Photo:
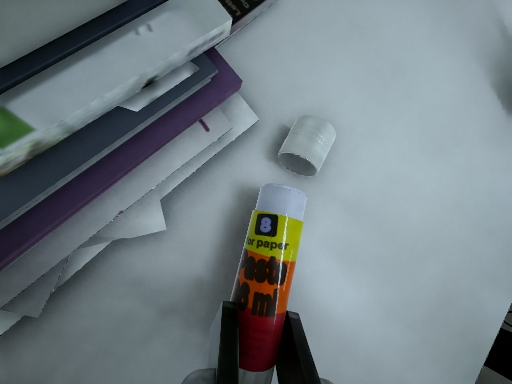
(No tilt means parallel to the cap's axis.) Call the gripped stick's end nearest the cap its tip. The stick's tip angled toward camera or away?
toward
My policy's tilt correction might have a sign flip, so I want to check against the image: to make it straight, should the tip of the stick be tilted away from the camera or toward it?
The tip should be tilted away from the camera.
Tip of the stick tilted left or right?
Left
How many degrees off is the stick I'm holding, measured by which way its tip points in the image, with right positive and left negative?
-14°
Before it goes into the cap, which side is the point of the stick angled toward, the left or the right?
It's angled toward the left.
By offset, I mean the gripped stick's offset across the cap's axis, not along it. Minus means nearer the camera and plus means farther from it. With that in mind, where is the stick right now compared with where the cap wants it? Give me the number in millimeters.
-11.6 mm
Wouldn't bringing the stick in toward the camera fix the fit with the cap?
No
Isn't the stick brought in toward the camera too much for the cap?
Yes
